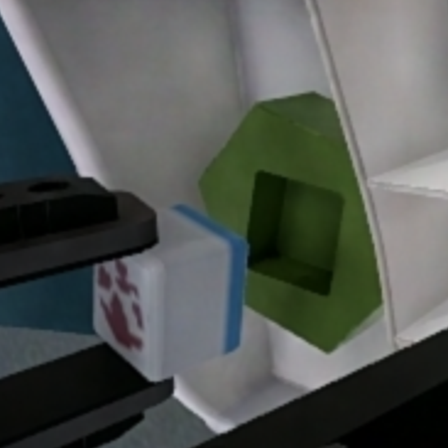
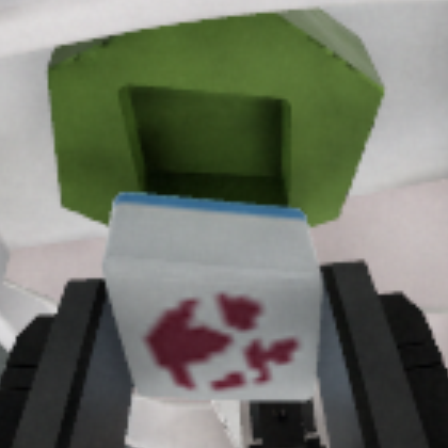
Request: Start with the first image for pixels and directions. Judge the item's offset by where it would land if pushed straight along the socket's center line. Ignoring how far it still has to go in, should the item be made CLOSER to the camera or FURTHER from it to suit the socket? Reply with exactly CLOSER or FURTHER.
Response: FURTHER
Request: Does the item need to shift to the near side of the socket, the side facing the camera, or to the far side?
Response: far
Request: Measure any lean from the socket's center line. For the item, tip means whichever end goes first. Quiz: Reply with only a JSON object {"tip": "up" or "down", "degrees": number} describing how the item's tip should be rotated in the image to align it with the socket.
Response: {"tip": "up", "degrees": 6.7}
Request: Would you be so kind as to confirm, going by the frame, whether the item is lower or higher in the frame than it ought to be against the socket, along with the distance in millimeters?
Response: Lower, 2 mm
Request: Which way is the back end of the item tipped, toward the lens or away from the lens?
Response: Away from the lens
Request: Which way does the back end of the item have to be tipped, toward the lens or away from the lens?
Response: Toward the lens
